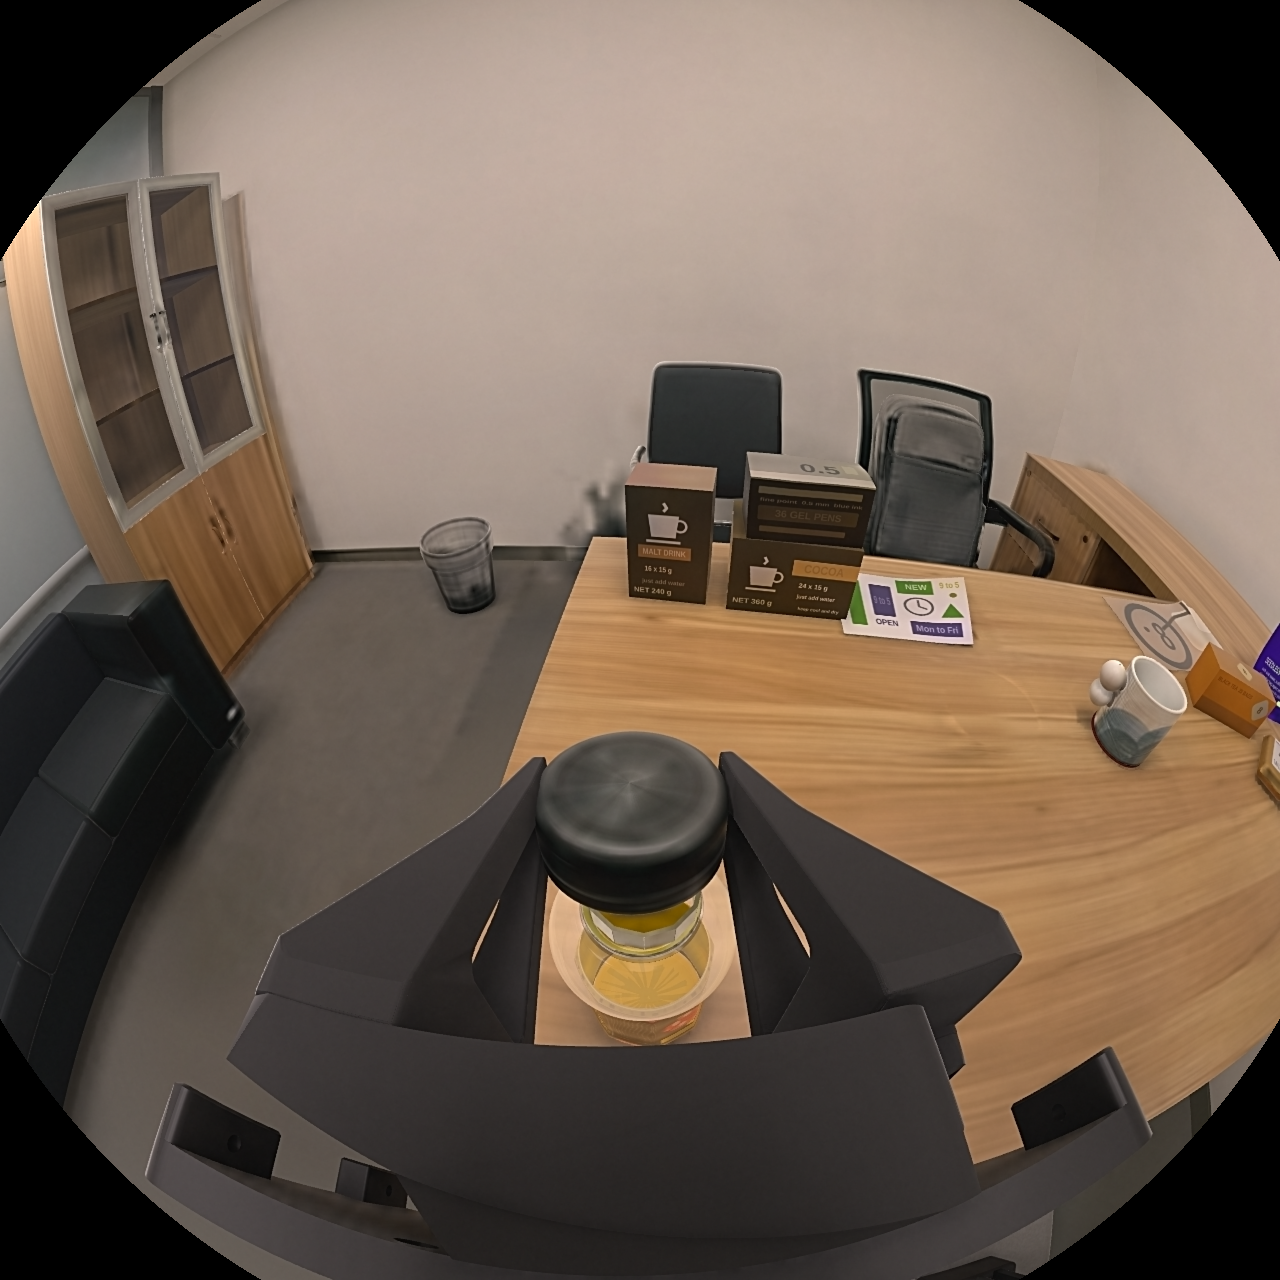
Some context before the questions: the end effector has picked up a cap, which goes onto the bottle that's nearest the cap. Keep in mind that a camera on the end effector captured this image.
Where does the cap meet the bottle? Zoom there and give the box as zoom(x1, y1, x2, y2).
zoom(470, 660, 810, 1000)
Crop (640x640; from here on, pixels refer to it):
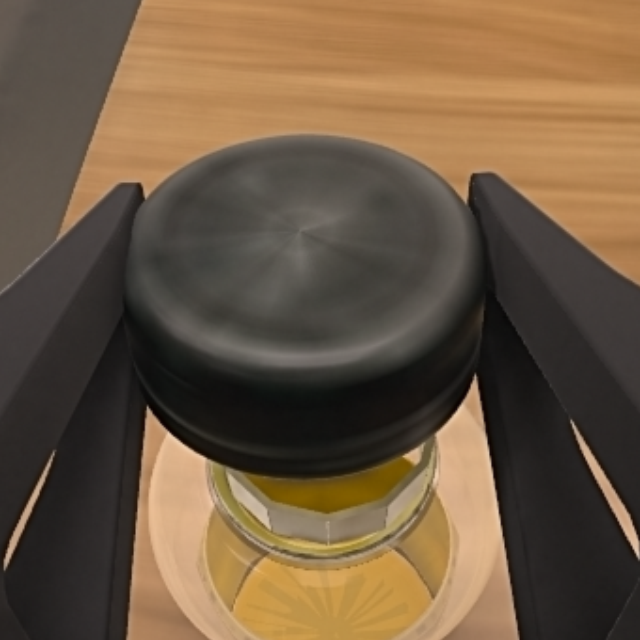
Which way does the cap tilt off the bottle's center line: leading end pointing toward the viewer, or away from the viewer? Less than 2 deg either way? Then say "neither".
Toward
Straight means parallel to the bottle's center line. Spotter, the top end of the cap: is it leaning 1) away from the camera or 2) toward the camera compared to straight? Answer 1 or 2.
1
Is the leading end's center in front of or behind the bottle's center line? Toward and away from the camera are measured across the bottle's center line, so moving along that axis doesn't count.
In front
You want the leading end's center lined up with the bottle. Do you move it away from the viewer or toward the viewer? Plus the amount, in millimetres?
5 mm away
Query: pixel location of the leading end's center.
[305, 339]
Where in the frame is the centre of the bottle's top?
[325, 415]
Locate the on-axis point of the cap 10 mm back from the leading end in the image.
[302, 283]
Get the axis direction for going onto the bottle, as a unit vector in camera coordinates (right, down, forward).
[0.02, 0.75, 0.66]
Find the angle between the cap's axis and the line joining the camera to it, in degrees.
41
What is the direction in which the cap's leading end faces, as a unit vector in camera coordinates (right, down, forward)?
[0.02, 0.89, 0.45]
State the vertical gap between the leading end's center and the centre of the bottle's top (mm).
39
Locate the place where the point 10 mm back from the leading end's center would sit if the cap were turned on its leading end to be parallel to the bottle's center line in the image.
[302, 300]
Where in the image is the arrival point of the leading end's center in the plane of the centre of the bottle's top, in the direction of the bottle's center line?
[313, 448]
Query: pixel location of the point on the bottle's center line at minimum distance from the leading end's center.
[321, 299]
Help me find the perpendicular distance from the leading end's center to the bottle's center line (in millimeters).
6
